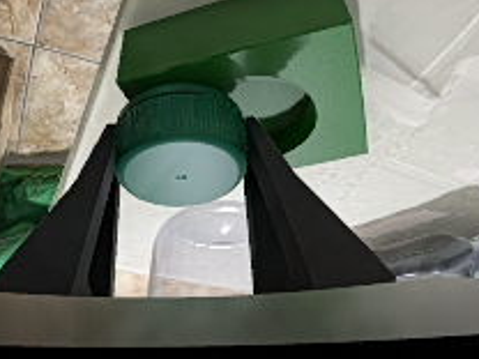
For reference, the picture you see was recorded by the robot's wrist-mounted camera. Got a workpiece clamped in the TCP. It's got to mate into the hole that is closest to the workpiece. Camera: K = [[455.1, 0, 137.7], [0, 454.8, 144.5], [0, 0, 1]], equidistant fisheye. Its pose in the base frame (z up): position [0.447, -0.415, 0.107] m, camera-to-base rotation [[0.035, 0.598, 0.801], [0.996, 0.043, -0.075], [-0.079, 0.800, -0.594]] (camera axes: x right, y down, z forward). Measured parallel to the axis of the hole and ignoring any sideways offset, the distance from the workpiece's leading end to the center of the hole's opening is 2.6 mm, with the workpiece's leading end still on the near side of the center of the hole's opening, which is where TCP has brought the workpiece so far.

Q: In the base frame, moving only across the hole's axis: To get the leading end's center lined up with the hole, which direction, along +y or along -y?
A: +y

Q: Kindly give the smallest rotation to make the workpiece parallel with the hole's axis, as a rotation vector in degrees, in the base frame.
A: [4, 1, 0]

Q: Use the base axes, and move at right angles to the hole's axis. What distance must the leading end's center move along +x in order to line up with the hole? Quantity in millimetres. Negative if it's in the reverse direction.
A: -1

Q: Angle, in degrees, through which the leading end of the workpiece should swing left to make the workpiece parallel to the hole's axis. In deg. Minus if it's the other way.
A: -4

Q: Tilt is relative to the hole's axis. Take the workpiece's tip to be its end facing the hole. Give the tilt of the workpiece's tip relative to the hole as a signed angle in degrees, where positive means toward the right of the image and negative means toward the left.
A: -4°

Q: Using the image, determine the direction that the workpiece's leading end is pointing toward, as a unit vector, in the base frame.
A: [0.01, -0.06, -1.00]

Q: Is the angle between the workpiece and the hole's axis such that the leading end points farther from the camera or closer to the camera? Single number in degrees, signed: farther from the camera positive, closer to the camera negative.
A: 0

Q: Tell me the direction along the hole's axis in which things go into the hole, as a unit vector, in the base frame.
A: [0.00, 0.00, -1.00]

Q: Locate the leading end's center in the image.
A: [180, 129]

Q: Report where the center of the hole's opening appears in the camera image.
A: [251, 123]

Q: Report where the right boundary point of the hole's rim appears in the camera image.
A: [316, 122]

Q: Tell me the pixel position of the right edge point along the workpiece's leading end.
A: [244, 124]

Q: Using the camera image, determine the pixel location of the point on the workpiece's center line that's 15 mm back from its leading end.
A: [182, 166]

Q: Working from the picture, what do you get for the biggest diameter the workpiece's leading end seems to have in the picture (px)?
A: 128 px

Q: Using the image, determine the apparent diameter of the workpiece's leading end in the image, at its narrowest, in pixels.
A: 82 px

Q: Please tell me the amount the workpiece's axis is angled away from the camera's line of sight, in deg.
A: 51°

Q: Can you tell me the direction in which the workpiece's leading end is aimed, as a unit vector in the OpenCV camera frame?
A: [0.02, -0.79, 0.61]

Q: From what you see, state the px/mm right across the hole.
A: 2.9

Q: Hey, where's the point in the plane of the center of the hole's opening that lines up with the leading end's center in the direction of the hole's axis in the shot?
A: [180, 123]

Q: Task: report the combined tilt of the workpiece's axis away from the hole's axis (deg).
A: 4°
